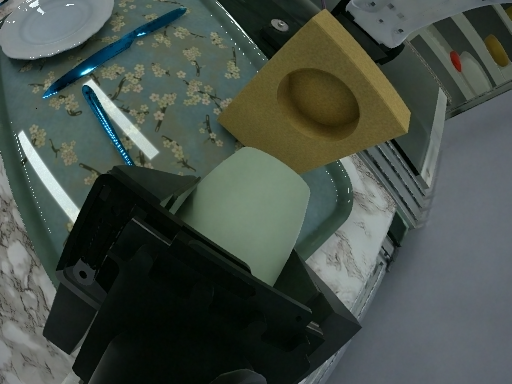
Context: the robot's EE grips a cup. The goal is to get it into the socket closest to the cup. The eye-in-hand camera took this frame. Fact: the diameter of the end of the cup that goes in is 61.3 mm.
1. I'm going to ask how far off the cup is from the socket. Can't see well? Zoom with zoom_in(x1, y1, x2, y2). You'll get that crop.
zoom_in(160, 0, 440, 280)
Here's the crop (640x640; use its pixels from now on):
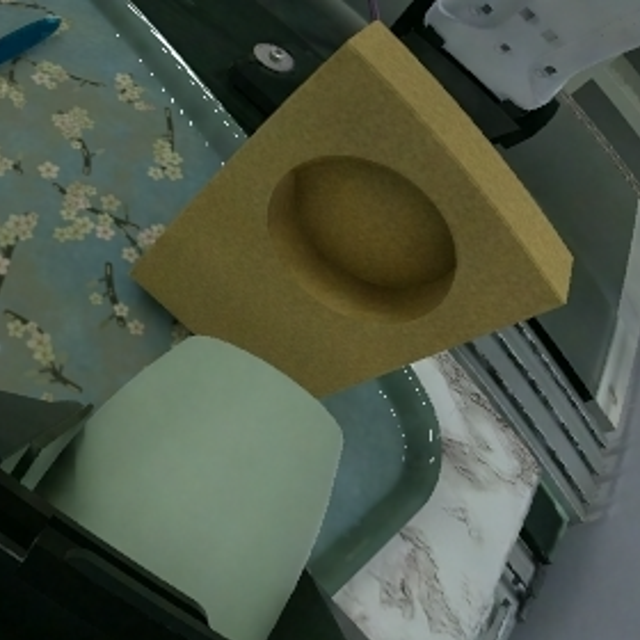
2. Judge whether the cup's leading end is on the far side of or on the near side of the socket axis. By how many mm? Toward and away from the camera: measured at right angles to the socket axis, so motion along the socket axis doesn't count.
9.8 mm to the far side
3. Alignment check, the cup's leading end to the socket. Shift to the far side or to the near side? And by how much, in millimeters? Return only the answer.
9.8 mm to the near side
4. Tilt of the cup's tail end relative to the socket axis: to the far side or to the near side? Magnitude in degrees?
18.5 degrees to the far side
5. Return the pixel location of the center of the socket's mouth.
[357, 246]
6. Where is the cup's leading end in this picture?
[264, 391]
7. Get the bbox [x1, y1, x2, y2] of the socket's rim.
[267, 155, 456, 323]
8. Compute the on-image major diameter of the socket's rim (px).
203
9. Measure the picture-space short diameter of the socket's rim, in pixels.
151
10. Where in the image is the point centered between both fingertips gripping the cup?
[159, 527]
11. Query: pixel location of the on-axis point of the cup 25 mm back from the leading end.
[211, 470]
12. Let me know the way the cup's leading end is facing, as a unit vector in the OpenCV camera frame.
[0.55, -0.82, 0.14]
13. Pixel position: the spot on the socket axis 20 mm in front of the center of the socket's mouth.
[333, 283]
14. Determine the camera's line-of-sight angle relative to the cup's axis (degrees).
75.8
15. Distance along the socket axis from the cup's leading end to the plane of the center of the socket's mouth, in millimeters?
57.5 mm
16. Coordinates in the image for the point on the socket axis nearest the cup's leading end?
[275, 373]
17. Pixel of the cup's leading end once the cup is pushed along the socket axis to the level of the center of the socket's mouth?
[346, 265]
